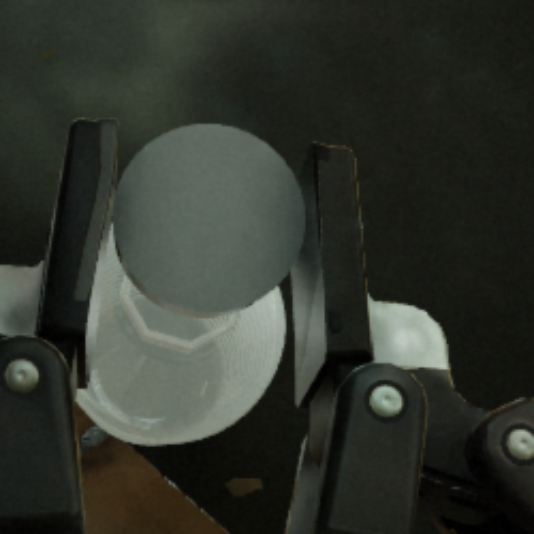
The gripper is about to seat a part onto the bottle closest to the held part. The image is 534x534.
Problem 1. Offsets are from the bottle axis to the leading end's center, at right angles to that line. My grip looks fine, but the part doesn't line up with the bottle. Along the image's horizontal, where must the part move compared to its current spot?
To the left of it.
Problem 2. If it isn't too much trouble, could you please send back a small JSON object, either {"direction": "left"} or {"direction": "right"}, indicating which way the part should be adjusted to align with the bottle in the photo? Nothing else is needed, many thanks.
{"direction": "left"}
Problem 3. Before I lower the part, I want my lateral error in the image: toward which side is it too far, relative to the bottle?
The right.
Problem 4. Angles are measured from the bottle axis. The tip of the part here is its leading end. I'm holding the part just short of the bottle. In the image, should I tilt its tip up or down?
Down
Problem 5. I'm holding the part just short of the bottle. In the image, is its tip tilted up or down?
Up
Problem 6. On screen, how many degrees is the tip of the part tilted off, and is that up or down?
4°, up
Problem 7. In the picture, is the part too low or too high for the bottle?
It's too high in the picture.
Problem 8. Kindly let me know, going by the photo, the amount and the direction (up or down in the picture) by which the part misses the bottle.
Up, 4.3 mm
